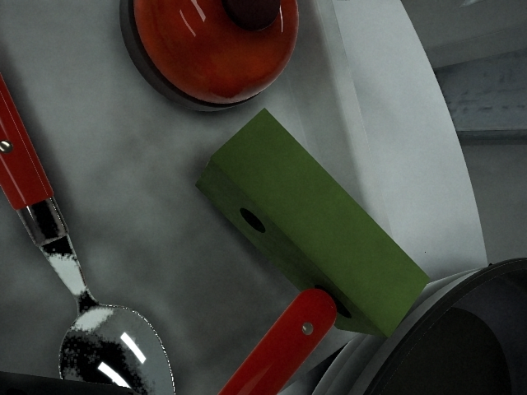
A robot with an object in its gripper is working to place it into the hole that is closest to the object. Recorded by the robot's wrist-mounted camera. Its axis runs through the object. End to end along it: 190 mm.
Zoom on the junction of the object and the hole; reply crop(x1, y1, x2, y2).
crop(230, 215, 410, 395)
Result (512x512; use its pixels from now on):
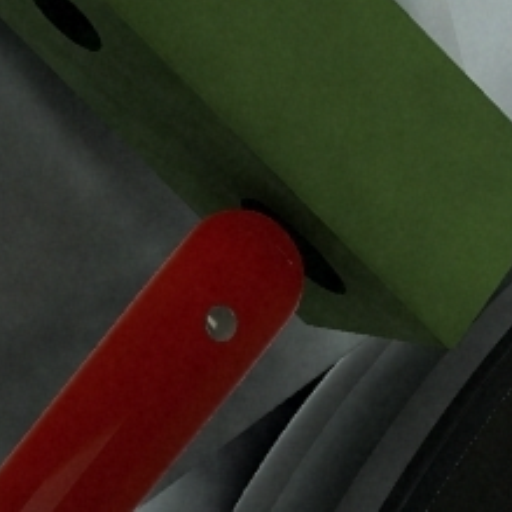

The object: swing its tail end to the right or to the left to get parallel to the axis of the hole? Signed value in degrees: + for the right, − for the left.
0

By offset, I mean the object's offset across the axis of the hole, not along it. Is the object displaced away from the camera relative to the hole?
No

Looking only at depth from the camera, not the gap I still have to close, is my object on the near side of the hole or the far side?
It's on the near side.
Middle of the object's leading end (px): (278, 227)
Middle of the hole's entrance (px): (292, 246)
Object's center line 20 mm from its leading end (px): (187, 339)
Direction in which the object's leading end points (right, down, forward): [0.66, -0.66, 0.36]

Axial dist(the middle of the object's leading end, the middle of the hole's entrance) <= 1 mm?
Yes
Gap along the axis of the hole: 0.4 mm
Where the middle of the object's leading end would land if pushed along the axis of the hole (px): (280, 225)
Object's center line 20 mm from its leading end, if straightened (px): (188, 341)
